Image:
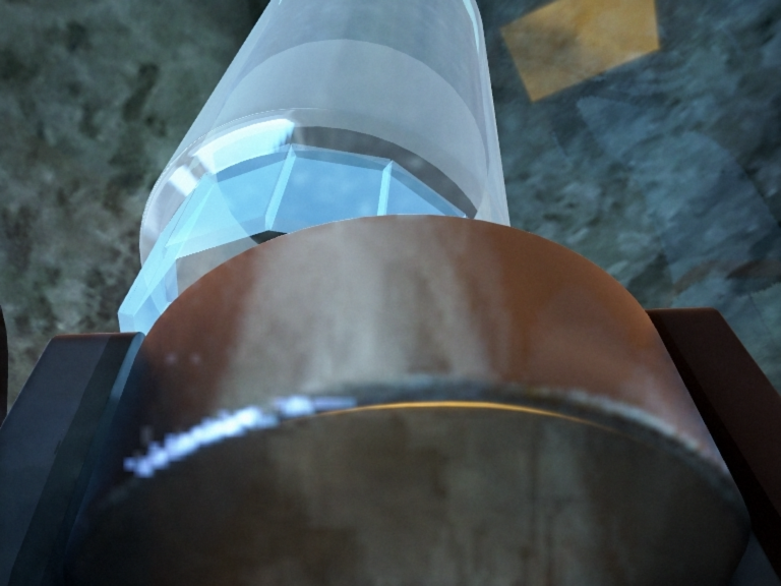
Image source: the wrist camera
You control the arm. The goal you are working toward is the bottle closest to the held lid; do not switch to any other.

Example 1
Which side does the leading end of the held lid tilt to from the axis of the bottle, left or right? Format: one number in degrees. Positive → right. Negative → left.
-5

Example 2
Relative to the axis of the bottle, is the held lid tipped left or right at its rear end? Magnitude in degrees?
right, 5°

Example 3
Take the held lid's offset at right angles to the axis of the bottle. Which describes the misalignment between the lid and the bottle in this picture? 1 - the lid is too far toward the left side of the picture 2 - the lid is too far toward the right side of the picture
2

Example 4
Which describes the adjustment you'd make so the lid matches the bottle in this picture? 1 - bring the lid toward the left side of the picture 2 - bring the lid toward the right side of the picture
1

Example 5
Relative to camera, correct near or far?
Far

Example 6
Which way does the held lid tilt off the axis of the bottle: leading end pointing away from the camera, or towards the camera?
away
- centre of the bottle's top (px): (308, 375)
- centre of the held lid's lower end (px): (400, 432)
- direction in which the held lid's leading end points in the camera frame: [-0.04, -0.63, 0.78]
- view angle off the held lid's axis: 51°
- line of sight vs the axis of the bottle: 48°
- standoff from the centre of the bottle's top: 9.9 mm
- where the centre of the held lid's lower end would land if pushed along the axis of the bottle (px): (405, 347)
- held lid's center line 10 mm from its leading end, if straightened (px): (393, 545)
